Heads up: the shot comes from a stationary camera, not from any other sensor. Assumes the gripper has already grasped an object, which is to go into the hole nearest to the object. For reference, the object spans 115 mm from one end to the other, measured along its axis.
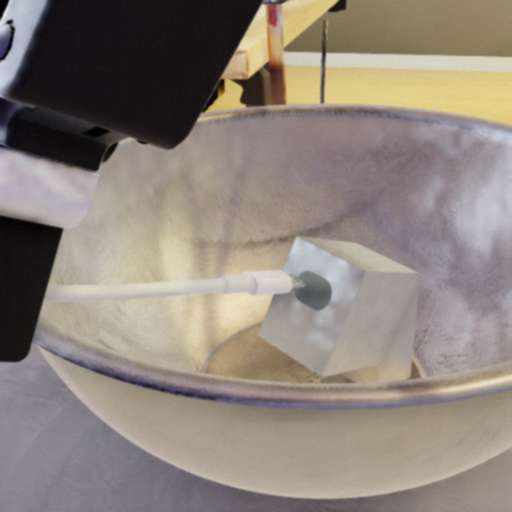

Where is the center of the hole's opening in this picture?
[312, 290]
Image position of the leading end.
[299, 280]
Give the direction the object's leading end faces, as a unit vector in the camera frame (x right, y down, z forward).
[0.77, -0.01, 0.63]
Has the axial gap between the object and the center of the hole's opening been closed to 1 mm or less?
Yes
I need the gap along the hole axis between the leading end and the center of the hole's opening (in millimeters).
0.6
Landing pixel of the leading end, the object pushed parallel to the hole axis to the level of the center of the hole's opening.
[300, 280]
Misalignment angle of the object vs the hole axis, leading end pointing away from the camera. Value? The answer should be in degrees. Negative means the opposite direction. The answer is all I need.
-15
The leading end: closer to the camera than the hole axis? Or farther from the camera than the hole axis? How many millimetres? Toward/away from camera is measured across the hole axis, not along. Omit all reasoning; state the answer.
4.1 mm farther
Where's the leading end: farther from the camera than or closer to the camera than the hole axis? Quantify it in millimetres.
4.1 mm farther
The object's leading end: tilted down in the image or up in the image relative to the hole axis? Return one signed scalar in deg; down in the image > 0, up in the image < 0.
-2
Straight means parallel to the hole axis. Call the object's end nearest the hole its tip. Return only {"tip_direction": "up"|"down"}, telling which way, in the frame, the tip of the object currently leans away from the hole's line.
{"tip_direction": "up"}
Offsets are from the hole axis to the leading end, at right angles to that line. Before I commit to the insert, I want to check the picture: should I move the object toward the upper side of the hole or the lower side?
Move it toward the lower side in the picture.
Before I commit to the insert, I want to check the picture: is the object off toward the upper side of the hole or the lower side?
It's off toward the upper side in the picture.
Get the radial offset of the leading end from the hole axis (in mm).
5.1
